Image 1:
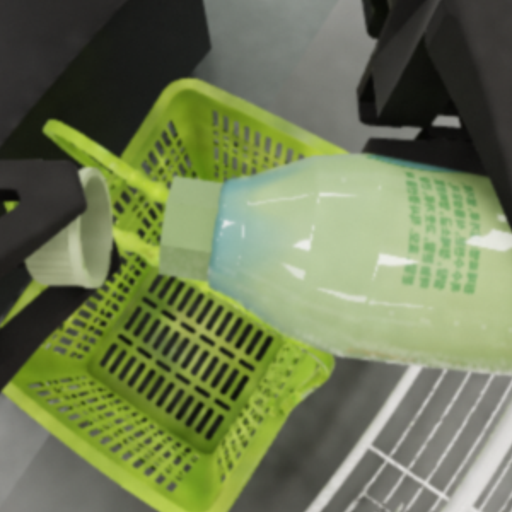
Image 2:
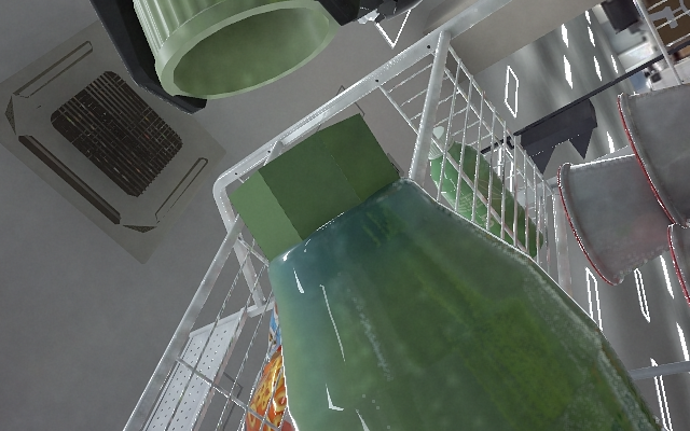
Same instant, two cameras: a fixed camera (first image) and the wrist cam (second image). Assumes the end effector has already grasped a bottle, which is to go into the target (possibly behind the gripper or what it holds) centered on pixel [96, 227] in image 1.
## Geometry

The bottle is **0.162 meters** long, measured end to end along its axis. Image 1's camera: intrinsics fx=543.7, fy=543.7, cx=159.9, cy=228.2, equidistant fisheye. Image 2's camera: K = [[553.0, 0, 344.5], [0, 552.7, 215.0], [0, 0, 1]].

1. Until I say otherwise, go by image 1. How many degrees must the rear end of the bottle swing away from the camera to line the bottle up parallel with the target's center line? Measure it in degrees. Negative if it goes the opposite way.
-3

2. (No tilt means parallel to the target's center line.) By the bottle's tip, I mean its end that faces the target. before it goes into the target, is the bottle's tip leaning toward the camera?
yes

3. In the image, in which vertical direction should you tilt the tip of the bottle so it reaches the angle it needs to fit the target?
Down
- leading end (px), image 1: [168, 226]
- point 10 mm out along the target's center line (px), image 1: [132, 227]
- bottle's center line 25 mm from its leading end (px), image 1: [263, 240]
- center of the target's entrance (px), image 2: [252, 54]
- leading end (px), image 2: [296, 157]
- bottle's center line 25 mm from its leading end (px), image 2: [377, 282]
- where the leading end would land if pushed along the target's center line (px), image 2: [252, 54]
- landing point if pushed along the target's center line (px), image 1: [96, 227]

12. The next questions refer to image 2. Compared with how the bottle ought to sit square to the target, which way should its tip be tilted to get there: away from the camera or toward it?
Away from the camera

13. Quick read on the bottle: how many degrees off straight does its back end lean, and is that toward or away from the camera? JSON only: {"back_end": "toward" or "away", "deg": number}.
{"back_end": "away", "deg": 4}

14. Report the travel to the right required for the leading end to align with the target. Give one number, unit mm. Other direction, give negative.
0.0
